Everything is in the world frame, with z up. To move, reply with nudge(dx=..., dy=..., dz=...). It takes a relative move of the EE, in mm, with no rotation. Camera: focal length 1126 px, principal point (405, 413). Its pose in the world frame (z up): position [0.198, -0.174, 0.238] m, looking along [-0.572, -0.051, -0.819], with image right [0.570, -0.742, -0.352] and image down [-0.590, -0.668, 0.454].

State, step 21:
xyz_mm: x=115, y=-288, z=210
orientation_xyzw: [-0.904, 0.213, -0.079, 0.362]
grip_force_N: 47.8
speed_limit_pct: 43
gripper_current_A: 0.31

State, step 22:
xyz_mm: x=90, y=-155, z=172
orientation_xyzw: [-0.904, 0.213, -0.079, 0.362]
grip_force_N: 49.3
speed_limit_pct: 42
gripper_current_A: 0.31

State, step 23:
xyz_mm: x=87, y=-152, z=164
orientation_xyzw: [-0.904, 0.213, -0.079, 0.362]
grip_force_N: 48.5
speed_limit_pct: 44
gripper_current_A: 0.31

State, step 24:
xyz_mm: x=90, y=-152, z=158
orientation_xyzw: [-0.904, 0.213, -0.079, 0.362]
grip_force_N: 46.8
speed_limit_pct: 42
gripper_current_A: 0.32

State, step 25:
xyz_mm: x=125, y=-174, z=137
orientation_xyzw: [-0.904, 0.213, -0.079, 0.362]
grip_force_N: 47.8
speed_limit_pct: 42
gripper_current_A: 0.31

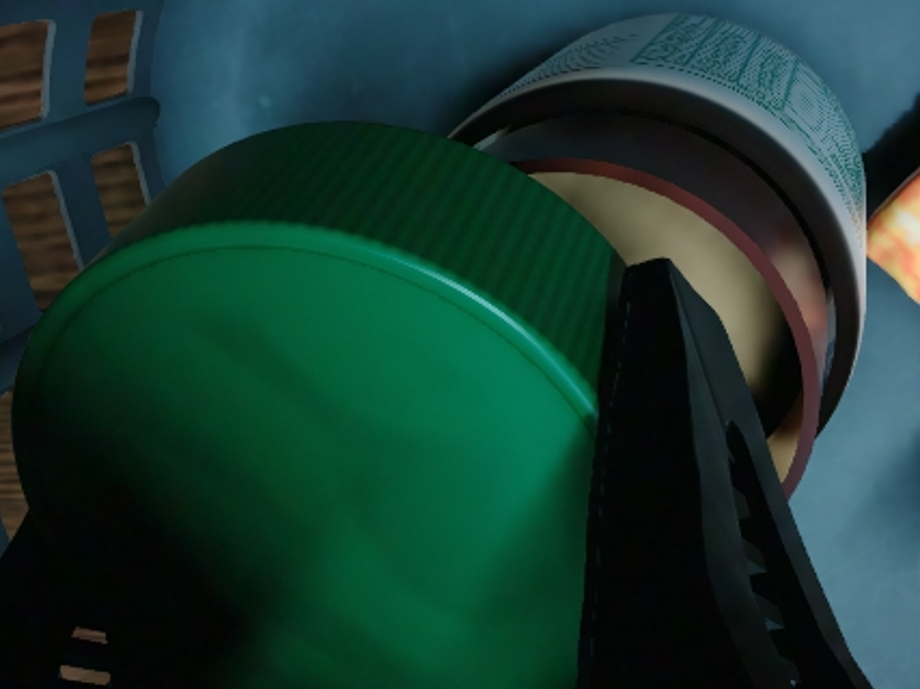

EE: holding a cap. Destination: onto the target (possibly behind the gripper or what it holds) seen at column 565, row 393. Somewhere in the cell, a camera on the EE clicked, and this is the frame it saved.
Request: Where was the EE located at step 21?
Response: x=115, y=-288, z=210
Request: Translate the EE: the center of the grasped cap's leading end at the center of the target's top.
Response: nudge(dx=8, dy=-16, dz=-16)
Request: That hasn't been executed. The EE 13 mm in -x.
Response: nudge(dx=-13, dy=0, dz=0)
